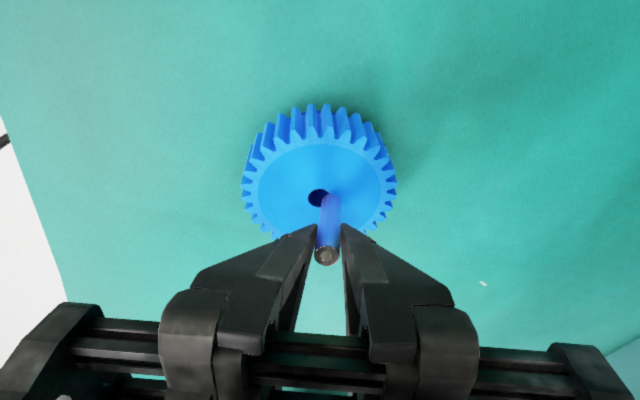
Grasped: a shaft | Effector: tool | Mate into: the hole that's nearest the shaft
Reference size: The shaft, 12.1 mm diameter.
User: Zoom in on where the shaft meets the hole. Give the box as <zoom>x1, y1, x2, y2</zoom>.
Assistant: <zoom>280, 170, 400, 290</zoom>
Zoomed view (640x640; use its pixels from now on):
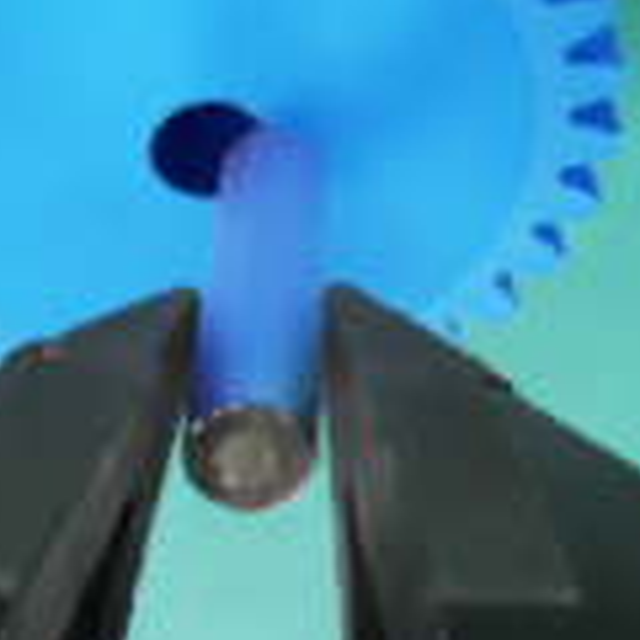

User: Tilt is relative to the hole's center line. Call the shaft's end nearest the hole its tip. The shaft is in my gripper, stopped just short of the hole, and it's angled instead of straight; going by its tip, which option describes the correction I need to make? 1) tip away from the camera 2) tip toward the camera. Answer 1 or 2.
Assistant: 2

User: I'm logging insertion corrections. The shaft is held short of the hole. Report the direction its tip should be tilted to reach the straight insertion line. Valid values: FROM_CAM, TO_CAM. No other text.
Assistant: TO_CAM

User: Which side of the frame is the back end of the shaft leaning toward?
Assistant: Left
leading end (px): [274, 171]
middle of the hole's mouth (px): [211, 151]
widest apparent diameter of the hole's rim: 119 px
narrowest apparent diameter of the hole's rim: 92 px
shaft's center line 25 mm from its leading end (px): [264, 287]
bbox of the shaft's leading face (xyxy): [223, 125, 327, 217]
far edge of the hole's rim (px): [215, 196]
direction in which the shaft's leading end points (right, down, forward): [0.08, -0.47, 0.88]
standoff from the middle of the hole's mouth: 4.1 mm
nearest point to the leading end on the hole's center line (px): [212, 173]
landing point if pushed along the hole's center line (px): [272, 149]
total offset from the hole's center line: 7.2 mm
